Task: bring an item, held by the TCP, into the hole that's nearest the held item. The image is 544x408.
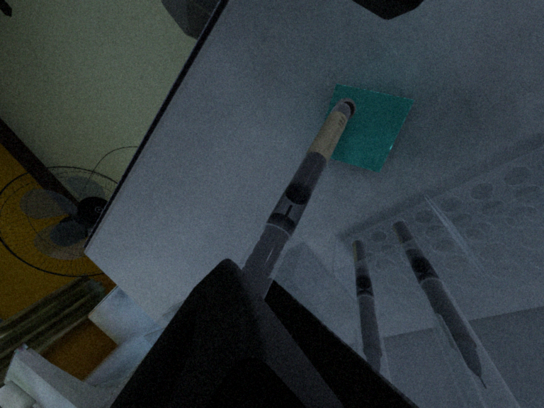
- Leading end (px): [342, 110]
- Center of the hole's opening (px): [344, 109]
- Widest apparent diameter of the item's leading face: 17 px
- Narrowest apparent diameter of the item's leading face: 16 px
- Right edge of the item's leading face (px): [351, 110]
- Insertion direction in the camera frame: [0.34, -0.38, 0.86]
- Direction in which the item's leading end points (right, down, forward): [0.44, -0.73, 0.52]
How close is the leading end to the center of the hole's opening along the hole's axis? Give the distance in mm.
Can't tell exactly from nearly end-on: probably 1 to 16 mm. A side view would help.
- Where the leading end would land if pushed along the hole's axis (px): [343, 110]
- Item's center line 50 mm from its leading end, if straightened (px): [335, 107]
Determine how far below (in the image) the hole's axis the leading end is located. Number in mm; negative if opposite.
0.4
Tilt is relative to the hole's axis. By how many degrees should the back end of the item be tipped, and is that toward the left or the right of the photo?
9°, toward the right.
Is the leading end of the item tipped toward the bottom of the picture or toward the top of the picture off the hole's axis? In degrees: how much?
Up, 28°
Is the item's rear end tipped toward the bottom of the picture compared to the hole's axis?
Yes
